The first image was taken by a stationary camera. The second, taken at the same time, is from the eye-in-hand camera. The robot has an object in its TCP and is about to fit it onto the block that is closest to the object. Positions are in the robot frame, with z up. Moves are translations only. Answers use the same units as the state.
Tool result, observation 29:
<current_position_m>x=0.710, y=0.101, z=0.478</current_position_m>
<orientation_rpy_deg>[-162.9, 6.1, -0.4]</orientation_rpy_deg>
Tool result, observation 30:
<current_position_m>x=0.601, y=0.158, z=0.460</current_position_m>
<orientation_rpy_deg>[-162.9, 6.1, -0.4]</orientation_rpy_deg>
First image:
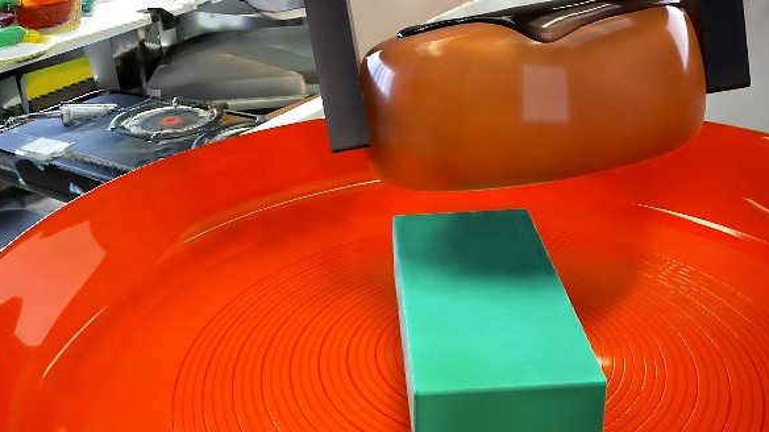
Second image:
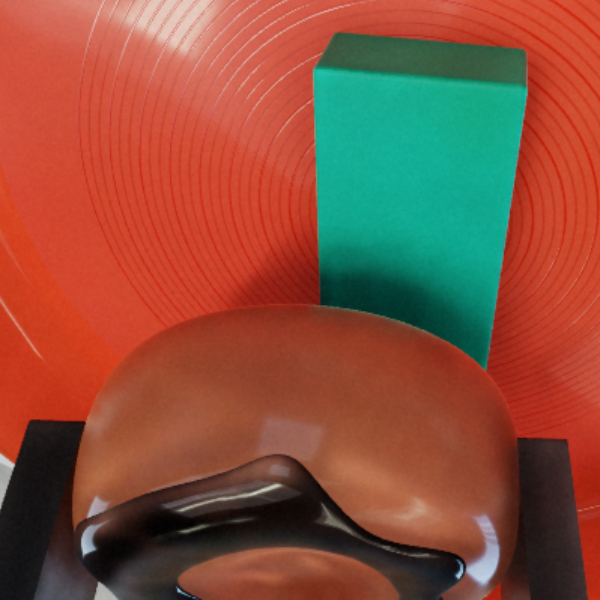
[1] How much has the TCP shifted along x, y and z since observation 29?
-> x=-0.109, y=0.057, z=-0.018

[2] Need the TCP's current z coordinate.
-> 0.460

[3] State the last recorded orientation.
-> [-162.9, 6.1, -0.4]
